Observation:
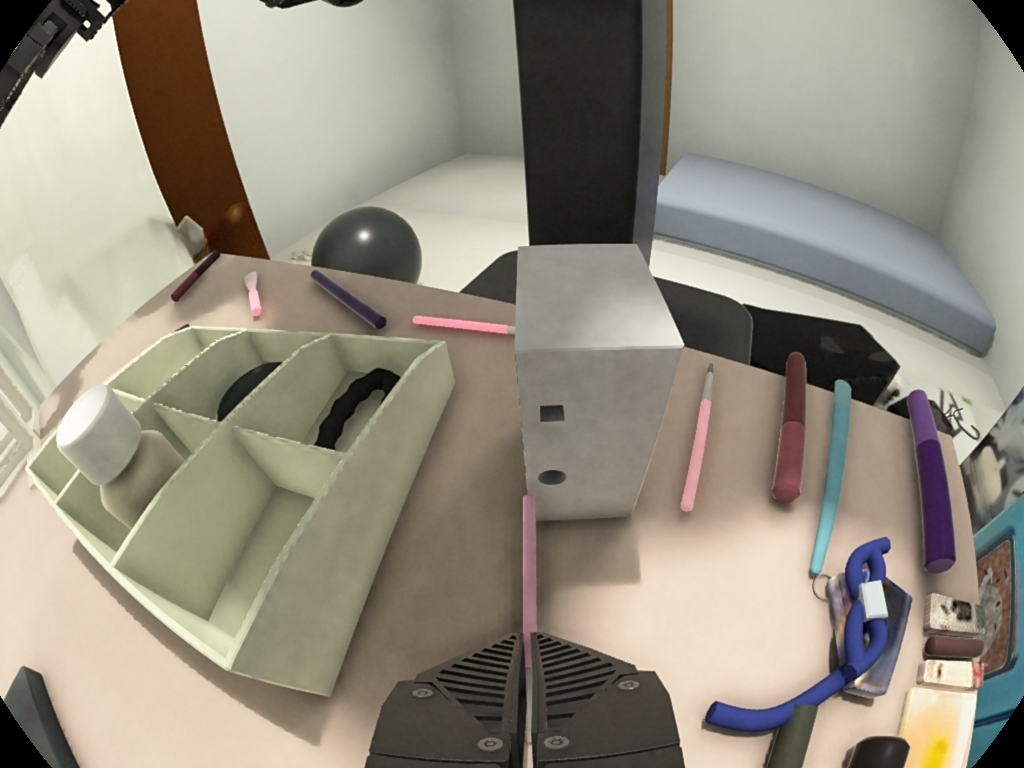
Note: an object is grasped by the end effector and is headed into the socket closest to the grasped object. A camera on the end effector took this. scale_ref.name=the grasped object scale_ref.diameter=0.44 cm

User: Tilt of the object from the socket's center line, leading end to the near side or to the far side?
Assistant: Near side

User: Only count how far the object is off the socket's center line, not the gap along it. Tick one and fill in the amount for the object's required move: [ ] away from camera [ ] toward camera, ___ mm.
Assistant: Toward camera, 8.1 mm

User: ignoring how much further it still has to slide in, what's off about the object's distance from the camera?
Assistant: it's too far

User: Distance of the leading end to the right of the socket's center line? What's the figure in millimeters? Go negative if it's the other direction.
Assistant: -8.4

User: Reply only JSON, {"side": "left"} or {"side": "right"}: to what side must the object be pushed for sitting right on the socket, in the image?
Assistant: {"side": "right"}

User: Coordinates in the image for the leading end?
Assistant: (528, 495)

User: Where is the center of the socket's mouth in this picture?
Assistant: (552, 477)

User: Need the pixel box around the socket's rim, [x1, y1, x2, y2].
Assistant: [537, 470, 566, 485]

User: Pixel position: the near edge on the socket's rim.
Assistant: (552, 469)

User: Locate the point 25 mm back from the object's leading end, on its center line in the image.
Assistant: (529, 562)

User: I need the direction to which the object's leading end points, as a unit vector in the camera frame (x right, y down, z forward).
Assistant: [0.00, -0.86, 0.51]

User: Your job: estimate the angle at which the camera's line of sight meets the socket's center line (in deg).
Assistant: 58.1 degrees

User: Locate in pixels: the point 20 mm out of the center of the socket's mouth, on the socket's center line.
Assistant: (553, 529)

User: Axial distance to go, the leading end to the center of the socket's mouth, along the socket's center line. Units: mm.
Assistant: 2.4 mm

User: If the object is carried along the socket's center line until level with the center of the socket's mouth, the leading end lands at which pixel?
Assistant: (529, 489)

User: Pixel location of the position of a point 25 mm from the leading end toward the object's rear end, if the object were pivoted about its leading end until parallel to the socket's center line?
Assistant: (528, 558)
